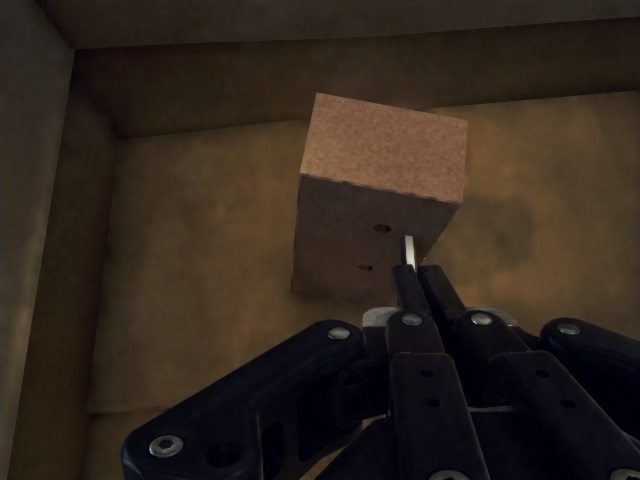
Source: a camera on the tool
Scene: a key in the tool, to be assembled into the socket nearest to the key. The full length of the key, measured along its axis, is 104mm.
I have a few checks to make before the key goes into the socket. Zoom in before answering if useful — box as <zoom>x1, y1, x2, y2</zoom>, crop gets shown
<zoom>360, 190, 460, 290</zoom>
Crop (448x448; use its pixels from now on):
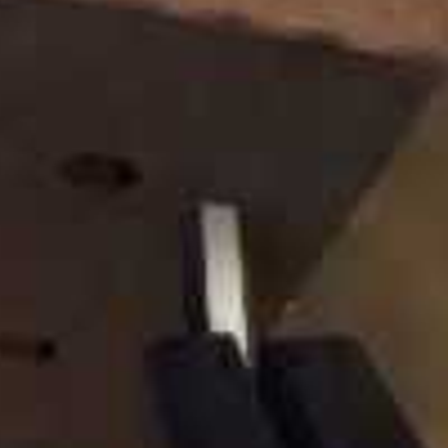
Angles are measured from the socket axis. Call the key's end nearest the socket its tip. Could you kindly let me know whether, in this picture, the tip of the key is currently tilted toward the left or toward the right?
The tip is tilted toward the left.
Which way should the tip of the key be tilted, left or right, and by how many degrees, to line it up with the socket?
Right, 8 degrees
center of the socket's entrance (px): (99,172)
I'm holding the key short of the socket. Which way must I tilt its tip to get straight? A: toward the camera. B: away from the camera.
A
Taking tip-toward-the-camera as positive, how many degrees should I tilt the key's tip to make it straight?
12 degrees
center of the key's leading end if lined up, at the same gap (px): (96,200)
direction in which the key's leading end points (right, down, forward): [0.04, -0.80, 0.60]
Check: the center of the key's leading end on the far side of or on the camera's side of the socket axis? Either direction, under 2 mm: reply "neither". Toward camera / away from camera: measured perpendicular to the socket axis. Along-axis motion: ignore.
neither
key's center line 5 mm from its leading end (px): (215,269)
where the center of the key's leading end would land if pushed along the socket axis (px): (215,191)
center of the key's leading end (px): (212,219)
